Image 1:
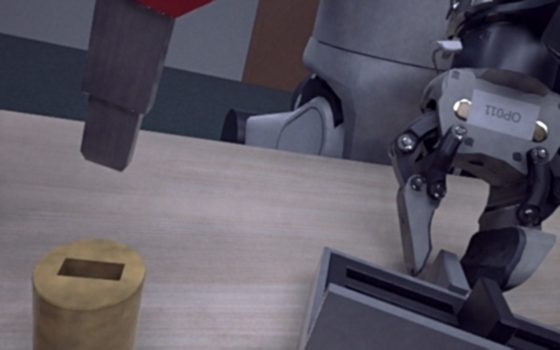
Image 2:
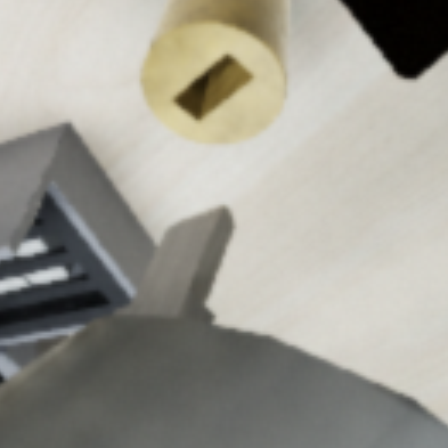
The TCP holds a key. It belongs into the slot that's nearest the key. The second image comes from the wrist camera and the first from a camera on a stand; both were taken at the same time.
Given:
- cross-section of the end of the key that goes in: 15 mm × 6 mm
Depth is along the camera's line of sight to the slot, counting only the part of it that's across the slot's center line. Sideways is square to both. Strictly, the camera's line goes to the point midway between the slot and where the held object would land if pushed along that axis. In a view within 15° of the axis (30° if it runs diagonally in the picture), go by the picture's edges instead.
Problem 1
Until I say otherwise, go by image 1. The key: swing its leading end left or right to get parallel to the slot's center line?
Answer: Right
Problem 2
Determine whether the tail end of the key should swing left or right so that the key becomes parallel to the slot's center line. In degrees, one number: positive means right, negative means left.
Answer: -6
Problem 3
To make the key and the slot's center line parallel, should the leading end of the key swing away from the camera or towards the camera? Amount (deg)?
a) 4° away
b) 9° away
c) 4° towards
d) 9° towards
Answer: d
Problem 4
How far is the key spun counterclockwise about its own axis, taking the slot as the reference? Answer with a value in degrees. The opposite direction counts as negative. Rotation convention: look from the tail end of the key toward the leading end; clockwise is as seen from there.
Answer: -8
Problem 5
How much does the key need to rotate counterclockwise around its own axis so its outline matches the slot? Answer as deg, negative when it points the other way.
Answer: 8
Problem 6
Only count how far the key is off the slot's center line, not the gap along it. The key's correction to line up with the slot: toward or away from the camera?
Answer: Toward
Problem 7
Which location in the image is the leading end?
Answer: (104,165)
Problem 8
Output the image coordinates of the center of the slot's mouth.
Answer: (92,269)
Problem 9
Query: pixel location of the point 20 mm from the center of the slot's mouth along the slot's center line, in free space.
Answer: (96,211)
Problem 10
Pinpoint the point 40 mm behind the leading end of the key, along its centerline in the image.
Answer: (136,15)
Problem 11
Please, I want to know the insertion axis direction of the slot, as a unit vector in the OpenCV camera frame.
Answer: [-0.26, 0.88, 0.41]
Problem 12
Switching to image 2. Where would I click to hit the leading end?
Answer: (205,214)
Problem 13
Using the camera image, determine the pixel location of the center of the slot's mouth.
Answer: (212,88)
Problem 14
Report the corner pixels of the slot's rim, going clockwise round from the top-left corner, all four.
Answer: (171,99), (227,52), (255,76), (198,122)
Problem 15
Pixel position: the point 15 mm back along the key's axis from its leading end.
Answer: (174,286)
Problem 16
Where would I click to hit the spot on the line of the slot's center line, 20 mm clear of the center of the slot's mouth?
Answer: (198,152)
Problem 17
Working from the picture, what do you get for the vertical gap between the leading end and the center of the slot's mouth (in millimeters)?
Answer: 32.0 mm
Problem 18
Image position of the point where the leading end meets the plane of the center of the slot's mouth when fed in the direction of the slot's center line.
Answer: (225,101)
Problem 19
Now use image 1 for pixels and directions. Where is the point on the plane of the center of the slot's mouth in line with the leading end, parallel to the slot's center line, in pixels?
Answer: (97,260)
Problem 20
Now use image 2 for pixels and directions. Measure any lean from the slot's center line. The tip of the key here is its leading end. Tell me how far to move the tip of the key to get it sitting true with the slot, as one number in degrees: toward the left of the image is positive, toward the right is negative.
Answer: 10°
